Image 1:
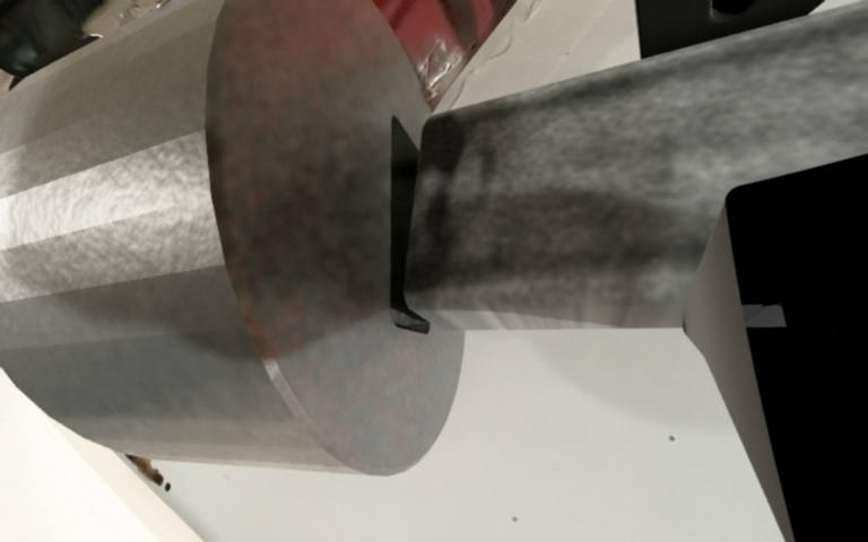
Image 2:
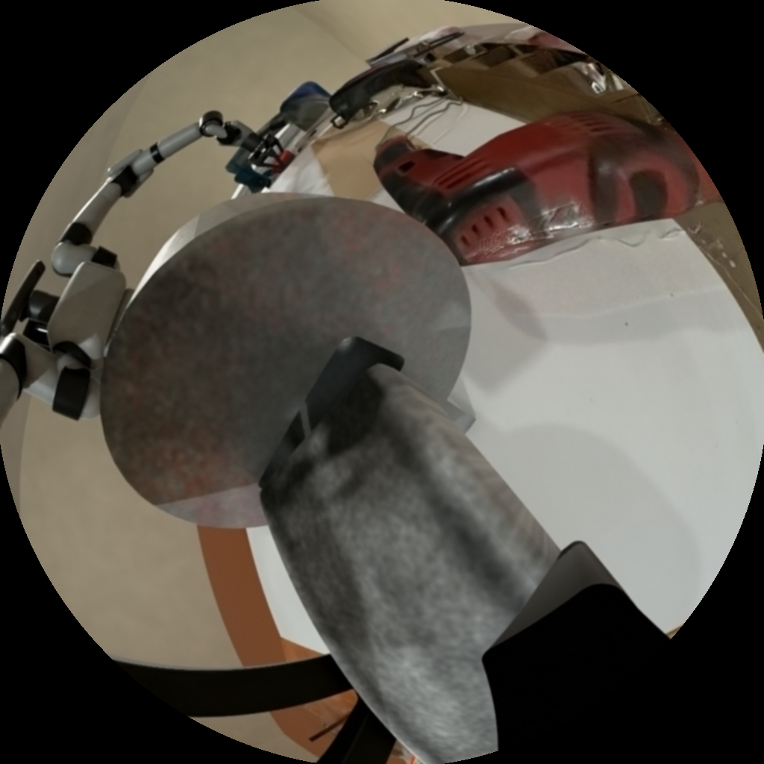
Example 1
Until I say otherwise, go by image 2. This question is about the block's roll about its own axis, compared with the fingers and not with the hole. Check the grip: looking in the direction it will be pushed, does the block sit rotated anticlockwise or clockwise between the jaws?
It sits rotated clockwise between the jaws.
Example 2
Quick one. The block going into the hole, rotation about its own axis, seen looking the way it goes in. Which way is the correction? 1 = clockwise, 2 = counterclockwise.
2
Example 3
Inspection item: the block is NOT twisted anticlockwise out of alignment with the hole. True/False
True
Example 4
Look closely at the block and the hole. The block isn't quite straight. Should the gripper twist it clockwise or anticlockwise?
anticlockwise
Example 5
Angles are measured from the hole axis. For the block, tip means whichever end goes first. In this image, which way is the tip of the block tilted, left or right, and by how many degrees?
Right, 5 degrees
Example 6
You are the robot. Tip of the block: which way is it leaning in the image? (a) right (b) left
a
